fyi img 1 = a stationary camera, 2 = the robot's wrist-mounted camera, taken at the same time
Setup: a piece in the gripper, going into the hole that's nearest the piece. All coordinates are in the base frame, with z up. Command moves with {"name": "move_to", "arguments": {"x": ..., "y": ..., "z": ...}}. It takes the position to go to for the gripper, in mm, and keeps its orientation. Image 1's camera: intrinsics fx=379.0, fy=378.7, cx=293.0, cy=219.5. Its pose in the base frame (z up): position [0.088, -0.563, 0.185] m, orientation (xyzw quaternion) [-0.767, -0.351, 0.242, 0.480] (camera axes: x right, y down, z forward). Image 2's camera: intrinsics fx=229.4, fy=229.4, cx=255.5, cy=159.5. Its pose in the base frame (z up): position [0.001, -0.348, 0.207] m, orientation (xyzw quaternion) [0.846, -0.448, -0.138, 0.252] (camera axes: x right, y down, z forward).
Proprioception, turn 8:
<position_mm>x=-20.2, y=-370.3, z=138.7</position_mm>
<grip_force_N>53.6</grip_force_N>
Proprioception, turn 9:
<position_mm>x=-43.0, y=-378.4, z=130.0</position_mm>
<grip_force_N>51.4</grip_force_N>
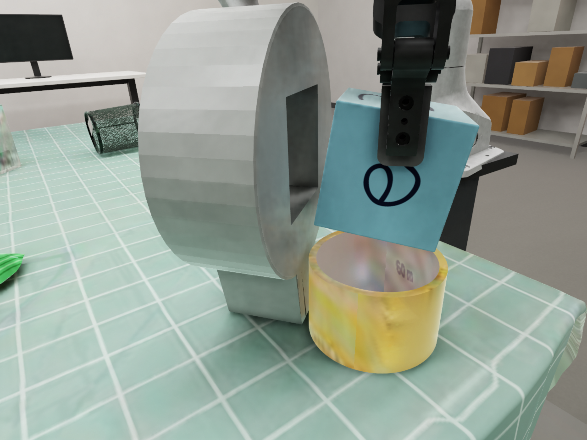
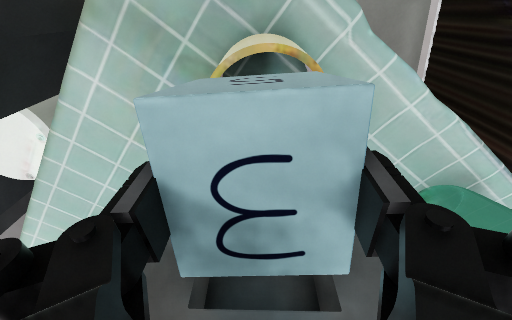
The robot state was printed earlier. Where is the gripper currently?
x=-43.0, y=-378.4, z=130.0
